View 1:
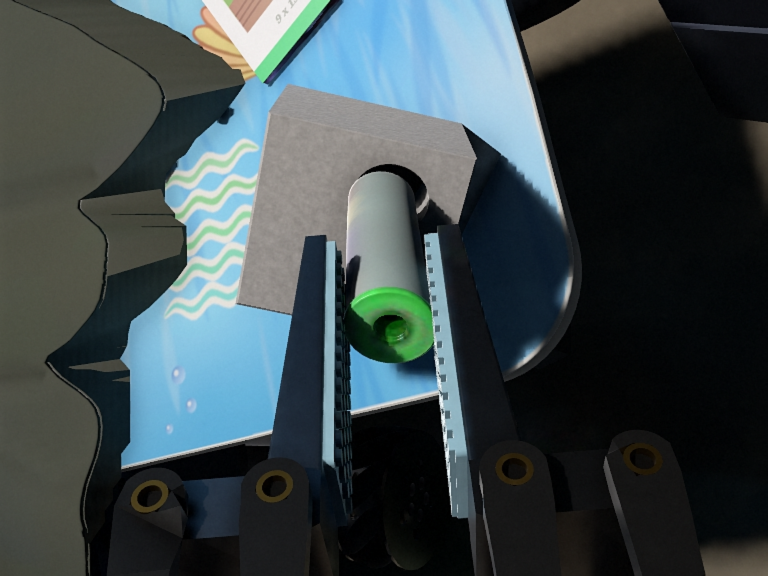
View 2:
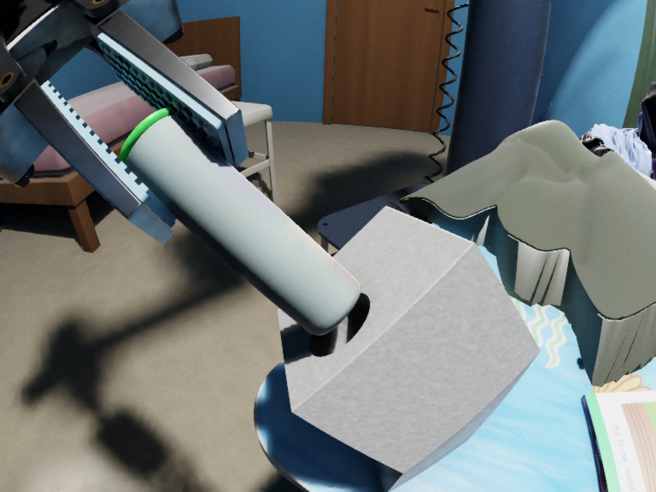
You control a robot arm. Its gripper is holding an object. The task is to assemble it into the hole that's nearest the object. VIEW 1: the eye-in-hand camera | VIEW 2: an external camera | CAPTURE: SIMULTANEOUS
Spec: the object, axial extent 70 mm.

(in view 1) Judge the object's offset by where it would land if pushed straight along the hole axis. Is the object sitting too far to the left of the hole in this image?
Yes
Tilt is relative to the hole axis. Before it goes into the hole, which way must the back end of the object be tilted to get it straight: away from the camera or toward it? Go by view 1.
The back end must be tilted 8° toward the camera.
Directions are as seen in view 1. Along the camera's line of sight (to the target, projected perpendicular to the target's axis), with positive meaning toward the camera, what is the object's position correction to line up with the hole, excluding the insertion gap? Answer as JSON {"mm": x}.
{"mm": -1.6}
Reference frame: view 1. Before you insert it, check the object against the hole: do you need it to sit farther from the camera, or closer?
Farther
